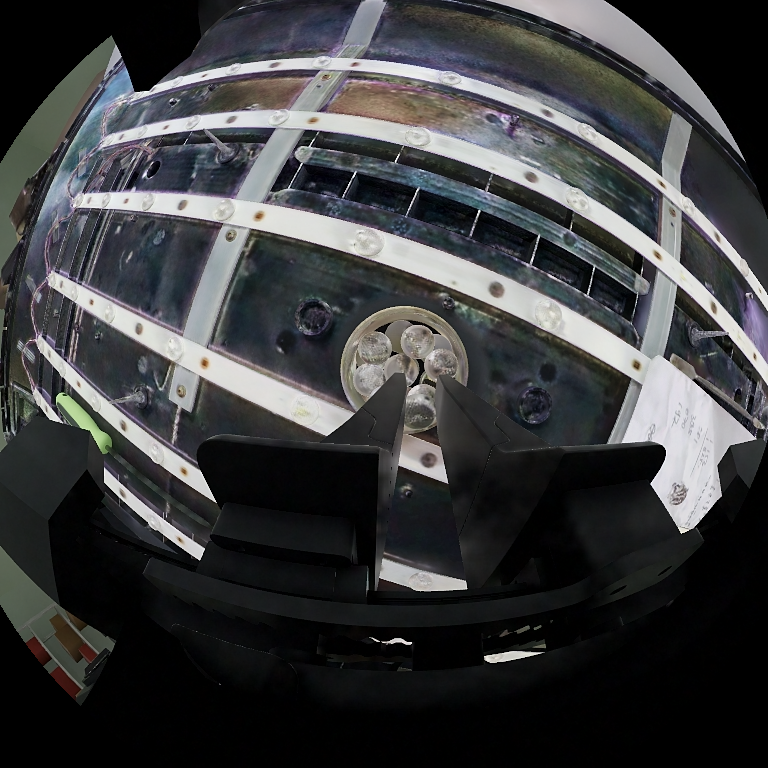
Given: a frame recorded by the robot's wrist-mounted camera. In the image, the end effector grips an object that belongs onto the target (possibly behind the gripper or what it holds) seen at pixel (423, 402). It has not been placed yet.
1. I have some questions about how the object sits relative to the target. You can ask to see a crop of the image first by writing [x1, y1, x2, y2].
[370, 350, 470, 450]
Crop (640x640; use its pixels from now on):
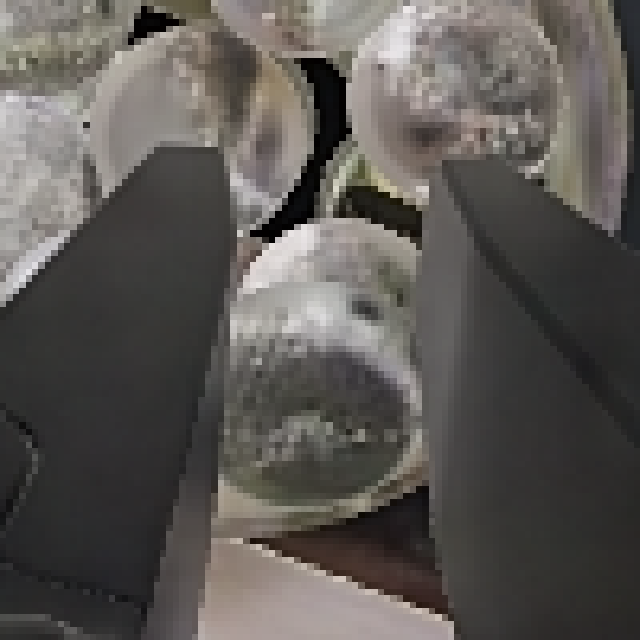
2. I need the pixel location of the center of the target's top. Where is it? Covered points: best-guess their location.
(342, 333)
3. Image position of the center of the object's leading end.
(304, 389)
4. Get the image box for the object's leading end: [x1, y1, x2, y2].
[177, 275, 432, 496]
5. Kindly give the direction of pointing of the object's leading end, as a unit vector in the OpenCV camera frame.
[0.04, -0.42, 0.91]
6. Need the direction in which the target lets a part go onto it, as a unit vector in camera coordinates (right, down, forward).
[0.10, -0.09, 0.99]
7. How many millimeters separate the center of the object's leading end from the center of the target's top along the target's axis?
Unclear when looking along the axis: about 7 to 22 mm. A side view would settle it.
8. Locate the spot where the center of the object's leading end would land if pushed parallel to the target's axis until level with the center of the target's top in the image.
(301, 341)
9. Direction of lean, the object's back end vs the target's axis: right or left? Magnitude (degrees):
Right, 3°
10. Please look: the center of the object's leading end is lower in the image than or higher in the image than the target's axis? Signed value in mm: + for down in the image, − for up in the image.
0.6
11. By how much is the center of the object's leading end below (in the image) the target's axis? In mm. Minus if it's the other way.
0.6
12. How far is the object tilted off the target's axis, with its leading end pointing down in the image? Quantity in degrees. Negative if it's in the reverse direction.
-20
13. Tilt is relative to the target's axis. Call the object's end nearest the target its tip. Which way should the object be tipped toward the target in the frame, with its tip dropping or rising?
dropping
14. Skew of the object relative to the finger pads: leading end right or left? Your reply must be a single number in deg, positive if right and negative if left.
1
